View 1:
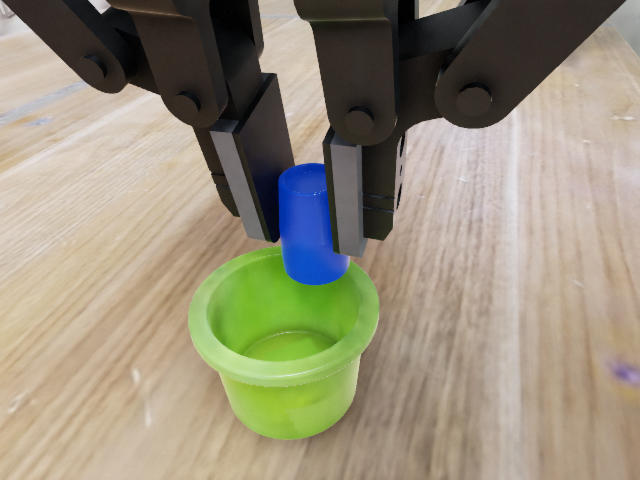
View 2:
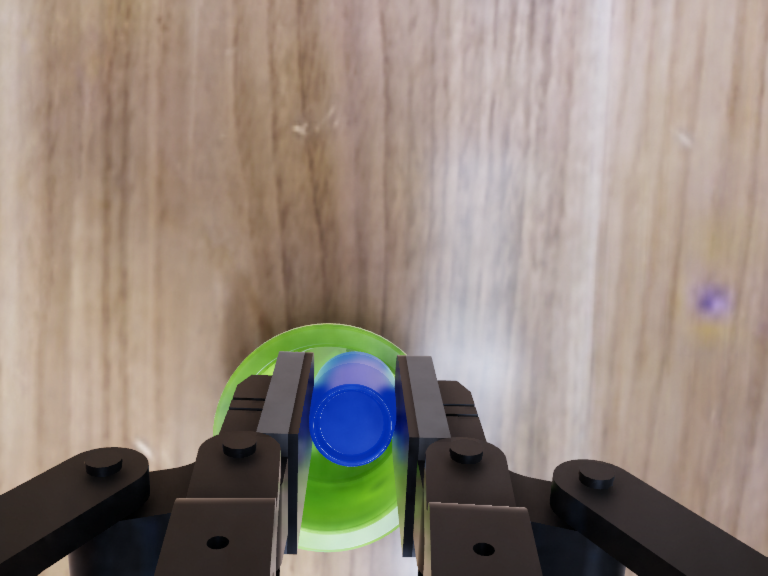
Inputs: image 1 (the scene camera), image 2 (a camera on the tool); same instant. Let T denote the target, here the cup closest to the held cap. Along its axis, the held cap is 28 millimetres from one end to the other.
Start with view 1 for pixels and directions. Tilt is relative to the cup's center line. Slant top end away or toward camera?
away

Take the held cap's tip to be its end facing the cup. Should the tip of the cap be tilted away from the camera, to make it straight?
No

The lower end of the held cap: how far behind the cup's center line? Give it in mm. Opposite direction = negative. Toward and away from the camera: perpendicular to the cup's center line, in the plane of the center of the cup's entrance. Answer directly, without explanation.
8

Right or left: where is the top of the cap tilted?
left

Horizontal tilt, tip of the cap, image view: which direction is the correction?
Left

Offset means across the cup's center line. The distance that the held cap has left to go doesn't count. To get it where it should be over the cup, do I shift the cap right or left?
left

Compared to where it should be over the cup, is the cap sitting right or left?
right
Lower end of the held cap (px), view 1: x=316, y=263
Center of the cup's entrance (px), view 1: x=284, y=299
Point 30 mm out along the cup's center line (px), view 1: x=274, y=205
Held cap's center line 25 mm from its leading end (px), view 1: x=310, y=187
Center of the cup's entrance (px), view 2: x=327, y=439
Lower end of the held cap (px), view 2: x=355, y=393
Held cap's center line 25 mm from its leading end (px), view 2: x=352, y=422
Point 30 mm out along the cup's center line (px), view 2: x=320, y=474
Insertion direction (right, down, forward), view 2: [-0.02, -0.04, 1.00]
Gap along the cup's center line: 5 mm
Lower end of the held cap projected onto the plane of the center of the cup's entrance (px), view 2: x=355, y=389
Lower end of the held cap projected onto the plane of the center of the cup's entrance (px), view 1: x=317, y=277
